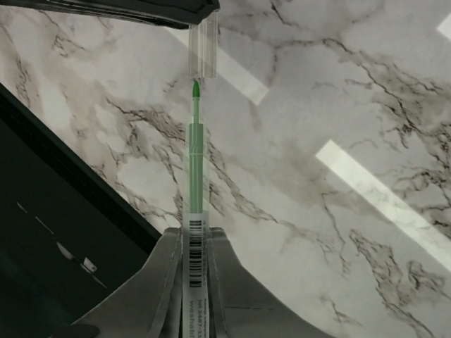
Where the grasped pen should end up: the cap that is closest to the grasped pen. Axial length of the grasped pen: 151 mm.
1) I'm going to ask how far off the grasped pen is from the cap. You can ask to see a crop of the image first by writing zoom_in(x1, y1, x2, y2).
zoom_in(150, 50, 250, 150)
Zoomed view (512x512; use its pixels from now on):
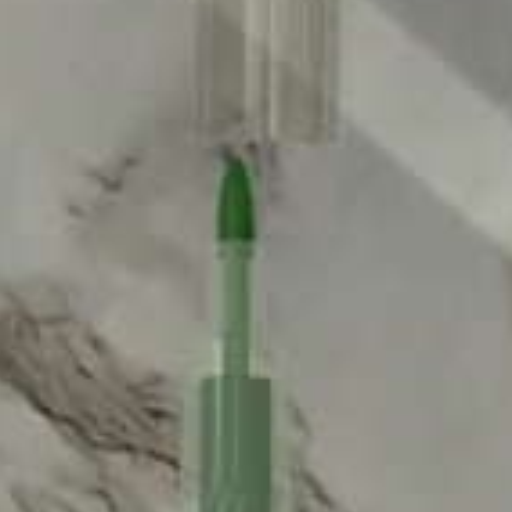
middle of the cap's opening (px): (265, 142)
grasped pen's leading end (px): (236, 156)
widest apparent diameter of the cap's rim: 121 px
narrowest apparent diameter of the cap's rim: 2 px
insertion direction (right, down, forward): [0.03, -0.98, -0.21]
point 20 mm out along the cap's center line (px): (261, 426)
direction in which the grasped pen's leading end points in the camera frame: [0.00, -1.00, -0.03]
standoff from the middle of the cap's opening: 1.0 mm
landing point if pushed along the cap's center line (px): (236, 141)

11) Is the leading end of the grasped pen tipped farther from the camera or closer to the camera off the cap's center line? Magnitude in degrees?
farther, 10.5°
